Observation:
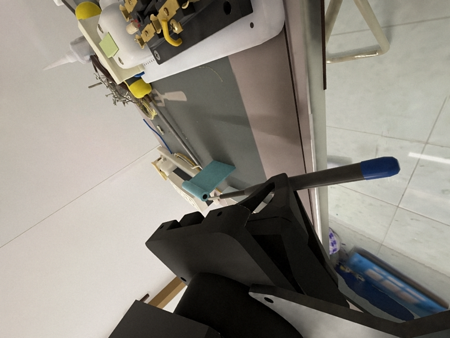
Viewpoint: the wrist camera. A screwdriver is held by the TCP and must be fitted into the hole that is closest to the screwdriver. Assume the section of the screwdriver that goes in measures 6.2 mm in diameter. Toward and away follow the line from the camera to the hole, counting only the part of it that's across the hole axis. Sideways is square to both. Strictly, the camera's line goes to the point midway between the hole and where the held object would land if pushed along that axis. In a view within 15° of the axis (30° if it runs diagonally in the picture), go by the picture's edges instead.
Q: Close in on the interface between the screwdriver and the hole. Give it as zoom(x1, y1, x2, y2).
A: zoom(160, 160, 260, 260)
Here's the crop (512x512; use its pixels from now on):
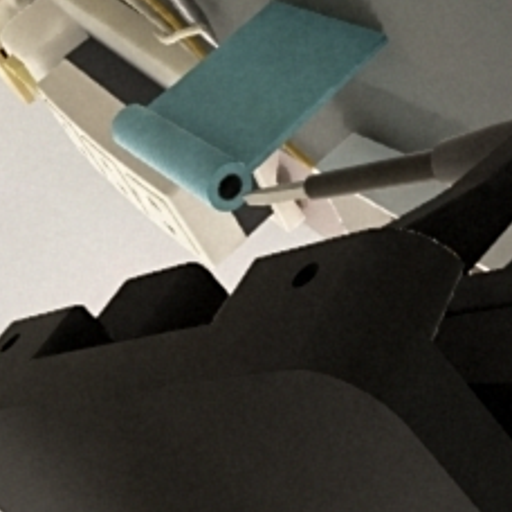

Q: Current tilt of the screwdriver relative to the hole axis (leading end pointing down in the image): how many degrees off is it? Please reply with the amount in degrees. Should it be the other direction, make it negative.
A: 22

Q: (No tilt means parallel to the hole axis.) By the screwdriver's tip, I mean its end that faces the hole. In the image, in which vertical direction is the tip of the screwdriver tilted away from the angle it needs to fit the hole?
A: Down

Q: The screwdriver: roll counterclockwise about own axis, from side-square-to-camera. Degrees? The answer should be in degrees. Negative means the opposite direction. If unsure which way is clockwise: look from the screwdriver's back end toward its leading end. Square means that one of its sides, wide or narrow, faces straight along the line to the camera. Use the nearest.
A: 36

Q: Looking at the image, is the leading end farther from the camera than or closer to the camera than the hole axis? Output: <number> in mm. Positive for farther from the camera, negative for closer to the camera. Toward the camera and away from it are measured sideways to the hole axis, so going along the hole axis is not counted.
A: 3.9

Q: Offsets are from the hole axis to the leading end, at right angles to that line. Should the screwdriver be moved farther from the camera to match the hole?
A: No

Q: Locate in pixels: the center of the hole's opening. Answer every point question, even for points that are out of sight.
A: (230, 187)

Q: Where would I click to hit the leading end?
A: (245, 199)

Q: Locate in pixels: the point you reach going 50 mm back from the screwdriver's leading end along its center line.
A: (372, 176)

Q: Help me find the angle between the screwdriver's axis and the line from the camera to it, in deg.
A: 34°

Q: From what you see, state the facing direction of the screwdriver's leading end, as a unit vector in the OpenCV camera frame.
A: [-0.62, 0.22, 0.75]

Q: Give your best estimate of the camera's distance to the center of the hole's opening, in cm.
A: 25.0 cm

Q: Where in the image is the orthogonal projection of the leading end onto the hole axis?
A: (236, 191)

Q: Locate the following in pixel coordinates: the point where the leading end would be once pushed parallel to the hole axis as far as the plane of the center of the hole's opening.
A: (239, 195)

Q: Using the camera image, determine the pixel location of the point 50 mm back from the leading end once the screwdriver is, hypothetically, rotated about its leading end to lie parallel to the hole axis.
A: (366, 276)
